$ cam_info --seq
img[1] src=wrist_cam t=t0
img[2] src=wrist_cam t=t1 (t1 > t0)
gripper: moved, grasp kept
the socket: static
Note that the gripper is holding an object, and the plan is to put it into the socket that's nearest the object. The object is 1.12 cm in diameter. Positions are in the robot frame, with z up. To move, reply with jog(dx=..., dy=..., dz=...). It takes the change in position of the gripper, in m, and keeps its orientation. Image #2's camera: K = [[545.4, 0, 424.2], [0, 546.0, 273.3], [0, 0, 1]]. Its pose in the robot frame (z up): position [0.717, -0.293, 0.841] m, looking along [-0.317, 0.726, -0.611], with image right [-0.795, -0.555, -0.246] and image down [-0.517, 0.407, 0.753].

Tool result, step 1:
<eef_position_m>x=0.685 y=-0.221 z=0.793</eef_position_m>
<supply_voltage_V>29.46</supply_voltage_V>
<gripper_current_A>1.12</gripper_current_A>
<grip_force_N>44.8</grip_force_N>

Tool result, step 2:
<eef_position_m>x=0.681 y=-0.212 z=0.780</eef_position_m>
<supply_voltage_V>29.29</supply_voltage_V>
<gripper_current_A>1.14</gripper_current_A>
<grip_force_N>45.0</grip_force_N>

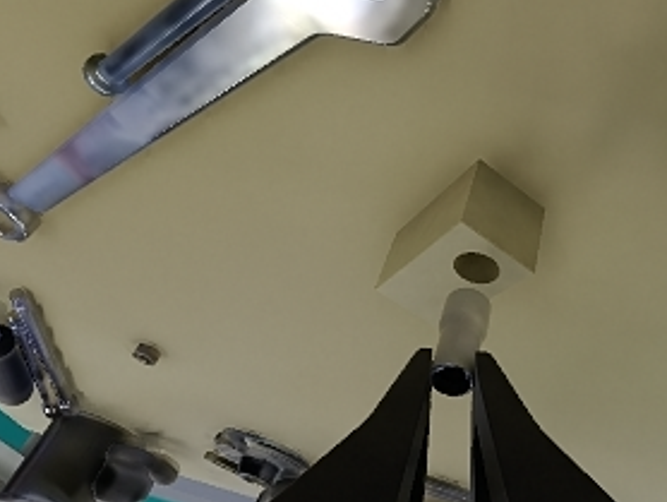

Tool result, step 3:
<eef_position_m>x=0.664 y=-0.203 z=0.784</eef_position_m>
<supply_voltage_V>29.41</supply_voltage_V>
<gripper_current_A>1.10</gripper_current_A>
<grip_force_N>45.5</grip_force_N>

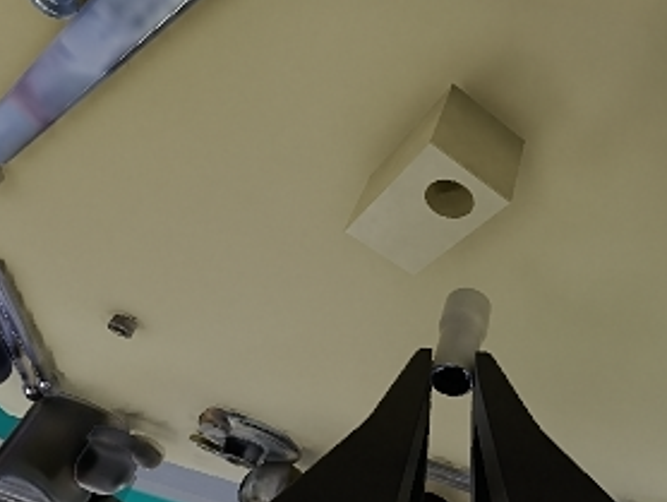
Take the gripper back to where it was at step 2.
jog(dx=0.017, dy=-0.009, dz=-0.004)
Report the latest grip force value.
45.5 N
